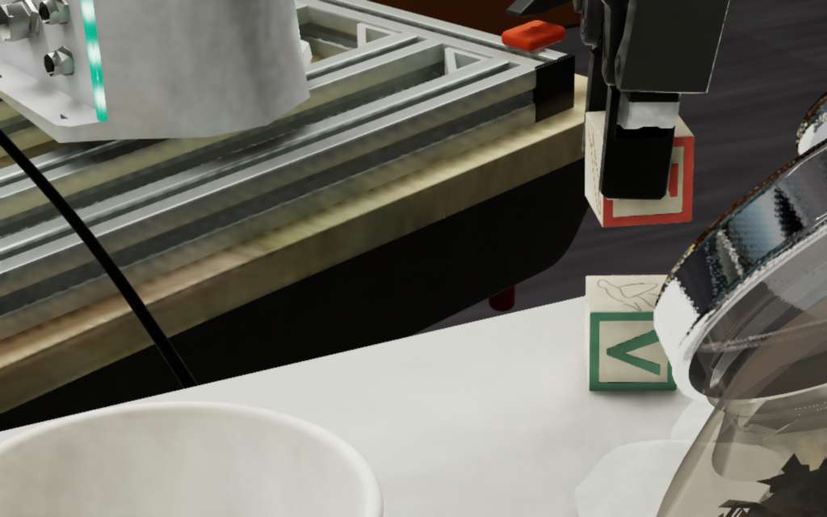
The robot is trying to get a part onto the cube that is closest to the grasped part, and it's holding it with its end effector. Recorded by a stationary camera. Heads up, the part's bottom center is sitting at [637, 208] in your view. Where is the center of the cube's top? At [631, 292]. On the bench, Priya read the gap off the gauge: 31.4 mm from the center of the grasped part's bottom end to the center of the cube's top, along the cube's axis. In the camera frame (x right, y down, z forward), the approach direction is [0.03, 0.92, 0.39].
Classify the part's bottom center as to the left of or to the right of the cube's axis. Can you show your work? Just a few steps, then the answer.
Bottom at [637, 208], cube at [631, 292]
Gap along the axis ≈ 31.4 mm
Pushed straight on, it lands at [635, 294]
Its miss has a component of 4.2 px to the right
Scale that way ≈ 2.98 px/mm
Offset = 4.2 / 2.98 = 1.4 mm
Answer: right
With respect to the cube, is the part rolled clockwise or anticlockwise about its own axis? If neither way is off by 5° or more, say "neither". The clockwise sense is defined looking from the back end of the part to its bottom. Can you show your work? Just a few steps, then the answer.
Across its bottom, its midline runs from [593, 211] to [681, 205]
Matched to the cube, that would run from [592, 208] to [682, 207]
So it's rolled about 9° anticlockwise
Answer: anticlockwise
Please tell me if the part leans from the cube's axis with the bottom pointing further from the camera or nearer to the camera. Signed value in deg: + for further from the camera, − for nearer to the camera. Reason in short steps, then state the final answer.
If it were straight, the part would be seen about 68° from end-on
It's seen about 69° from end-on
Its back end leans 69 - 68 = 1° further from the camera, so its bottom points nearer to the camera
Answer: -1
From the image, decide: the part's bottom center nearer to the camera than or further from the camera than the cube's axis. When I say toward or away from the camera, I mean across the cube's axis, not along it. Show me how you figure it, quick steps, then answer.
Bottom at [637, 208], cube at [631, 292]
Gap along the axis ≈ 31.4 mm
Pushed straight on, it lands at [635, 294]
Its miss has a component of 2.1 px nearer to the camera
Scale that way ≈ 1.22 px/mm
Offset = 2.1 / 1.22 = 1.7 mm
Answer: nearer
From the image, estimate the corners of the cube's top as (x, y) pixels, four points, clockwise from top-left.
[585, 274], [672, 274], [679, 311], [589, 312]
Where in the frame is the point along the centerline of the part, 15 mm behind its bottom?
[638, 165]
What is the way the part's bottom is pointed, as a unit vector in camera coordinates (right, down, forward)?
[0.02, 0.92, 0.38]
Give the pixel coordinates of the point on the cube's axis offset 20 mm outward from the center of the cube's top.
[632, 238]
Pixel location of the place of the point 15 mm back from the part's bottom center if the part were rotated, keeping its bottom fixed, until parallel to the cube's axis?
[638, 165]
